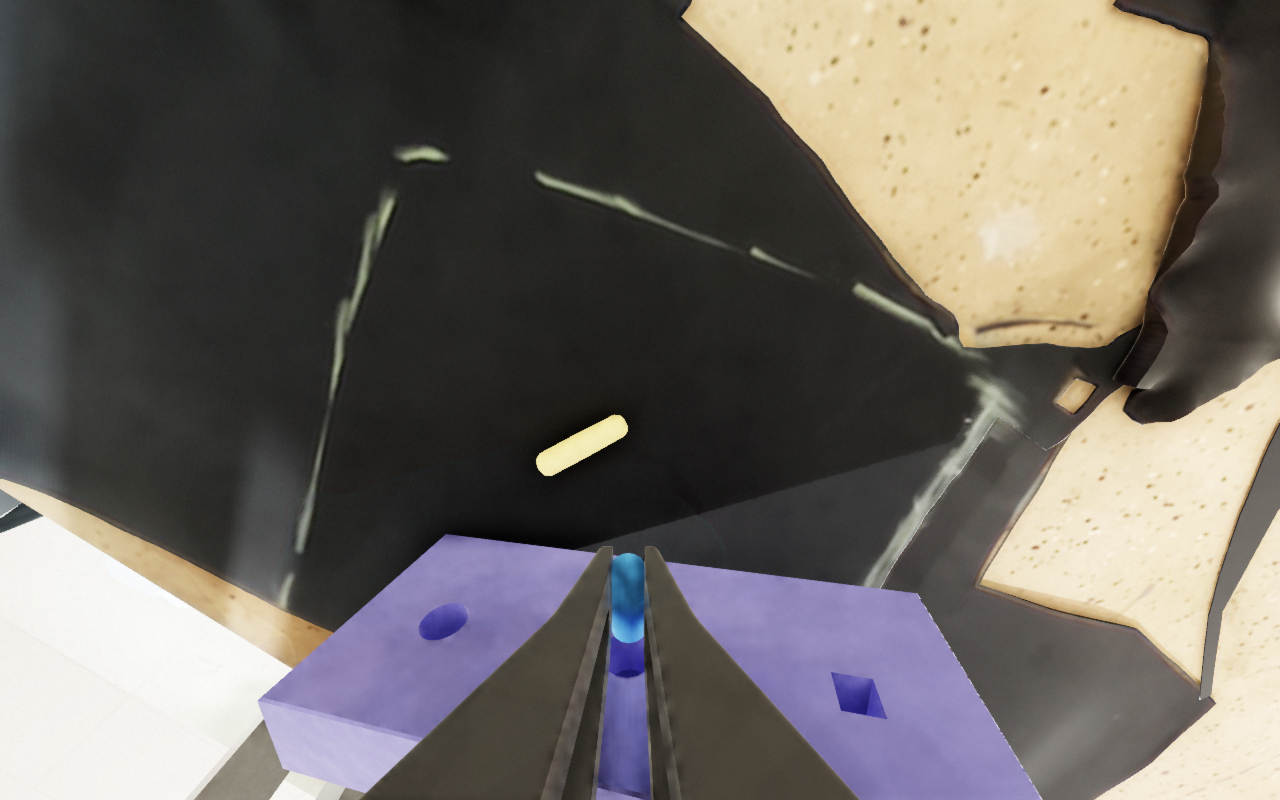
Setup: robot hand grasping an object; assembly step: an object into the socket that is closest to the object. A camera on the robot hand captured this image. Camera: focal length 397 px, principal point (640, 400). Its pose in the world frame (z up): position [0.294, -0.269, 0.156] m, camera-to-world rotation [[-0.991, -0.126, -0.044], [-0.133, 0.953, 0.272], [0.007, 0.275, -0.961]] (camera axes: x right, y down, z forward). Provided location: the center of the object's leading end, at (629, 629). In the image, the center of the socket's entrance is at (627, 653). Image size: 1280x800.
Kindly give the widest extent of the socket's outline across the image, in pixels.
52 px
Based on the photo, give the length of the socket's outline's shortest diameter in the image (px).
45 px
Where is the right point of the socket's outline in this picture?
(653, 651)
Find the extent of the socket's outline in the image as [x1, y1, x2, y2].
[602, 631, 653, 678]
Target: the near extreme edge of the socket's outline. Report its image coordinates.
(628, 678)
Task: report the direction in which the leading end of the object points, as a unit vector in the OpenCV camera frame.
[0.01, 0.91, 0.42]
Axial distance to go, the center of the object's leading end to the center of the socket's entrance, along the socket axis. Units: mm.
12.7 mm
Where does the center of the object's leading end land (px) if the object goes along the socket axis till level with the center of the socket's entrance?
(630, 665)
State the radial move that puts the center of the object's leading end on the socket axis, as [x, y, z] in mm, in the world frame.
[0.9, 0.1, -3.9]
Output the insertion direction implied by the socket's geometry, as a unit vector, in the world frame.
[-0.15, 0.99, 0.00]
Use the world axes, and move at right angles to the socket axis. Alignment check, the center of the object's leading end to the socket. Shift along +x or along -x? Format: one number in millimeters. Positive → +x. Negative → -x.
+0.9
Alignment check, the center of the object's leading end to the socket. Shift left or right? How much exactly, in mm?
Left, 0.7 mm
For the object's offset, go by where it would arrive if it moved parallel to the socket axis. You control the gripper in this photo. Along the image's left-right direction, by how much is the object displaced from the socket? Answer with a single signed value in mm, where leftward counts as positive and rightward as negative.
-0.7 mm
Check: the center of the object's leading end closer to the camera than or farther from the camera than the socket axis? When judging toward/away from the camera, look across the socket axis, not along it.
Closer
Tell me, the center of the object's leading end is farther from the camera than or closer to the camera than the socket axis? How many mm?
Closer, 4.0 mm
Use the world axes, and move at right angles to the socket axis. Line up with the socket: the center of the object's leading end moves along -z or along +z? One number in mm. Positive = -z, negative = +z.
+3.9
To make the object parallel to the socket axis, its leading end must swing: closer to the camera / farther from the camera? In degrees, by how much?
Closer, 9°
